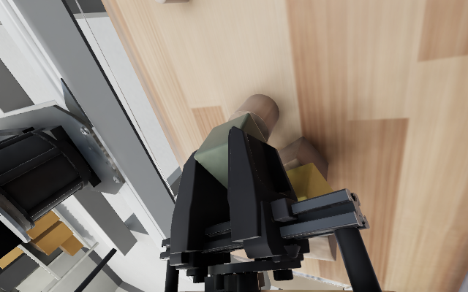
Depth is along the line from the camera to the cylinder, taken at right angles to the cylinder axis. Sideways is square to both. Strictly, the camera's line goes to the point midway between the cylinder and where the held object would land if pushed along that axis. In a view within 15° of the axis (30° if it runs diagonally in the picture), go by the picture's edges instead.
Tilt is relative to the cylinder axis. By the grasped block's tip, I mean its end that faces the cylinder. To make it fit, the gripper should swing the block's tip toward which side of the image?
Right

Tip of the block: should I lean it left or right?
Right.
